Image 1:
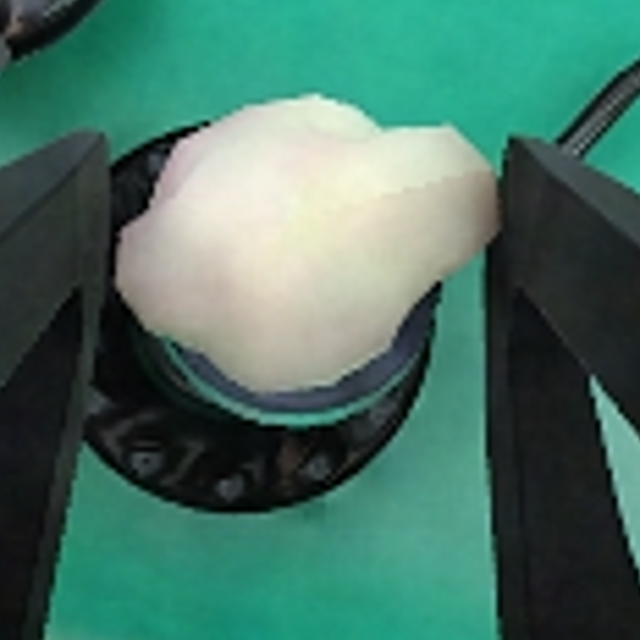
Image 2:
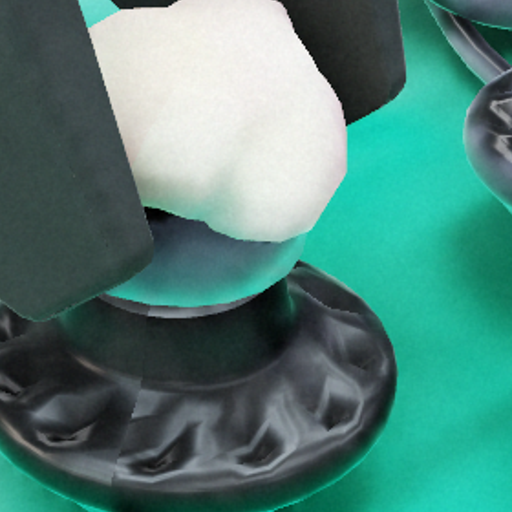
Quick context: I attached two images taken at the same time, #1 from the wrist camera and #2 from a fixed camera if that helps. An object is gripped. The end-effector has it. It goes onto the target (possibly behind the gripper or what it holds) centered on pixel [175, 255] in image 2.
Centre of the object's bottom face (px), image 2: x=158, y=210
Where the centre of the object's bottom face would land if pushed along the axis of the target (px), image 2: x=159, y=287

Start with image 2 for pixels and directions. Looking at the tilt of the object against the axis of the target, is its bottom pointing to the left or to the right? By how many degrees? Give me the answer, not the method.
Left, 9°

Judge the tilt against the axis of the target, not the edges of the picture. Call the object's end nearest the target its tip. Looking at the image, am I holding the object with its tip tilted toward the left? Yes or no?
Yes
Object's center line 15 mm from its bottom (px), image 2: x=187, y=61
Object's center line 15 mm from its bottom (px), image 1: x=300, y=235

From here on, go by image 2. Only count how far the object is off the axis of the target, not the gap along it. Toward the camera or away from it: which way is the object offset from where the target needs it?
Toward

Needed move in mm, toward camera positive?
-5.2 mm
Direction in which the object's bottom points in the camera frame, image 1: [-0.03, 0.29, 0.96]
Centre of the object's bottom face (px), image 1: x=294, y=285

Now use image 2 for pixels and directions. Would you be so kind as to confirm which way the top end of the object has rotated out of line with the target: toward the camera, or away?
Toward

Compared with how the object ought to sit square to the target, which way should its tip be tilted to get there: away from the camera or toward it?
Toward it
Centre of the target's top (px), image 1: x=236, y=309
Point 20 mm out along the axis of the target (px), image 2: x=176, y=58
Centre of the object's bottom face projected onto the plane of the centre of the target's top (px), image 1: x=291, y=291
